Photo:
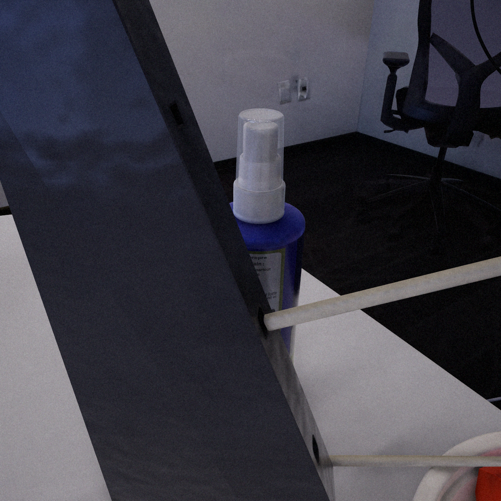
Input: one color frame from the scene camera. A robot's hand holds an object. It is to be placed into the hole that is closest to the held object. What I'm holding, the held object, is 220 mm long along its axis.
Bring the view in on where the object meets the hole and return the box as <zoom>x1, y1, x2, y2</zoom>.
<zoom>220, 260, 320, 360</zoom>
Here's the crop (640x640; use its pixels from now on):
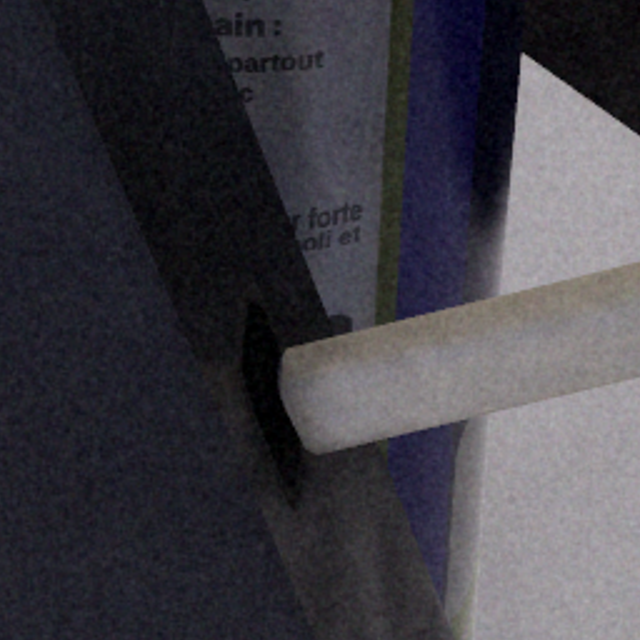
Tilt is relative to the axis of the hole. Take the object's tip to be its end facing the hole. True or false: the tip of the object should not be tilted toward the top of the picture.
False
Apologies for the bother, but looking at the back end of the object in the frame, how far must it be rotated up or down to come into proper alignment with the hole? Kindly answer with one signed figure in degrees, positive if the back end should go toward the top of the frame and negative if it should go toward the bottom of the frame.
-2.3°
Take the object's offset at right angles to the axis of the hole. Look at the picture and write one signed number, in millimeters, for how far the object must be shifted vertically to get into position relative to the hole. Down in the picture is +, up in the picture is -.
-1 mm
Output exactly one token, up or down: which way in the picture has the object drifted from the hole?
down
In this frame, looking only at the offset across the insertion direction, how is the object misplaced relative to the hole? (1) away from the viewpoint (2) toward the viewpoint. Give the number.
2
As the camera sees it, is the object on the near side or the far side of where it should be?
the near side
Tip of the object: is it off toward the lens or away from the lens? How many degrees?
Away from the lens, 2.2°
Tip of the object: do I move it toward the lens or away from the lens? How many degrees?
Toward the lens, 2.2°
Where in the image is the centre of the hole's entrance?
x=272, y=392
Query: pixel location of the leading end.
x=295, y=403
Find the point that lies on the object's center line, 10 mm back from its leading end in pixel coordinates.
x=477, y=359
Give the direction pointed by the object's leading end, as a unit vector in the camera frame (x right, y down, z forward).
[-0.92, 0.27, 0.28]
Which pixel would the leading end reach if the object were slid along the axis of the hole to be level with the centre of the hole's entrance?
x=262, y=409
